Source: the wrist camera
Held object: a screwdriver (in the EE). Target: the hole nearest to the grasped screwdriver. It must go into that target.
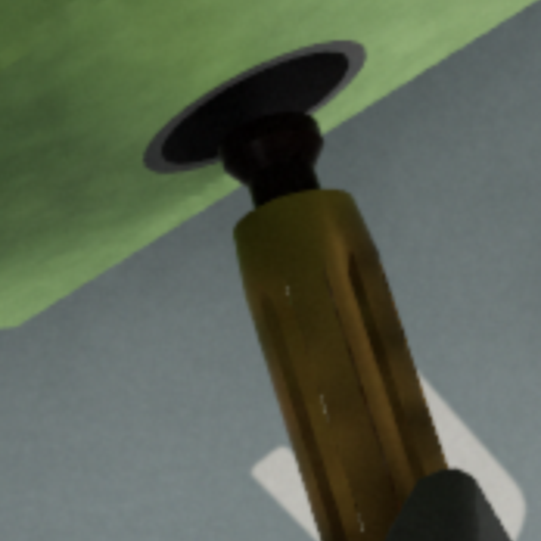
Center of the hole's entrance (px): (256, 109)
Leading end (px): (267, 135)
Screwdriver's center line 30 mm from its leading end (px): (385, 504)
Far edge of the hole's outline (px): (269, 134)
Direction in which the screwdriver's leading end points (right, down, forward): [-0.31, -0.94, 0.15]
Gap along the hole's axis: 2.2 mm
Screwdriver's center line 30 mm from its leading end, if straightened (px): (452, 480)
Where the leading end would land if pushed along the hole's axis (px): (254, 110)

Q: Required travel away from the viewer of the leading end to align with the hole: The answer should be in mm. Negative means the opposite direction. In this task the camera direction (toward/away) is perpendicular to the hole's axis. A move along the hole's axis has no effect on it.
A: +0.2

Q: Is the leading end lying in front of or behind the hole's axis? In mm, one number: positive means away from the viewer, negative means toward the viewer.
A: -0.2

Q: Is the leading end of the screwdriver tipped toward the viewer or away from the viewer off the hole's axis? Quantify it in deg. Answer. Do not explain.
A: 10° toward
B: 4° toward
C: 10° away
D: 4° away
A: C

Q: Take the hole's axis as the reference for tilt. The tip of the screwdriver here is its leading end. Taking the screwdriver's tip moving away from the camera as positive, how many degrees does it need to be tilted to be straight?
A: -10°

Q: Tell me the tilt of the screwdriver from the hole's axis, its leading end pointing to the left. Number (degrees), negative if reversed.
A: -10
